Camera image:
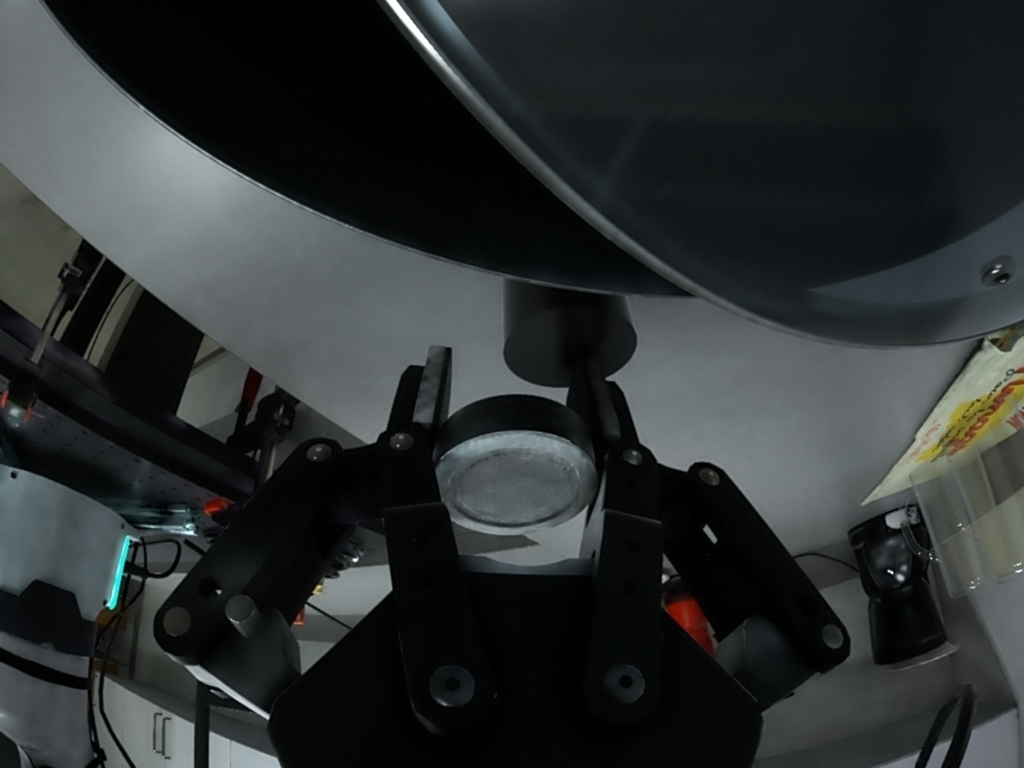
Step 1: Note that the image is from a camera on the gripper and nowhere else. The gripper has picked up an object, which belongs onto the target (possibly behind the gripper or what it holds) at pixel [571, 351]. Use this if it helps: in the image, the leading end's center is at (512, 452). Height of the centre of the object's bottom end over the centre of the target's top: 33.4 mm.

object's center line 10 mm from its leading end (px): (514, 482)
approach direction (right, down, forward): [-0.04, -0.83, 0.56]
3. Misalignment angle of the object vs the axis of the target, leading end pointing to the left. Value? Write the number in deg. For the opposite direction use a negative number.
1
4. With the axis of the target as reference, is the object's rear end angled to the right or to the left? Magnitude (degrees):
right, 1°
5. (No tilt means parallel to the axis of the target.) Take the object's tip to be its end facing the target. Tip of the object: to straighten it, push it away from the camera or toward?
Toward
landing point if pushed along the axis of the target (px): (508, 350)
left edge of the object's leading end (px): (435, 459)
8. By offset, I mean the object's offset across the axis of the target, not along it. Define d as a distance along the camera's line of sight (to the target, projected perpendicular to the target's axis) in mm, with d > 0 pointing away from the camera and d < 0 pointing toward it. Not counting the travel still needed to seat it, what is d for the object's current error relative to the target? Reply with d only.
-3
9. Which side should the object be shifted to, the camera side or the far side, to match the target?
The far side, 3 mm.
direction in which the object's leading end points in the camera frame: [-0.04, -0.65, 0.76]
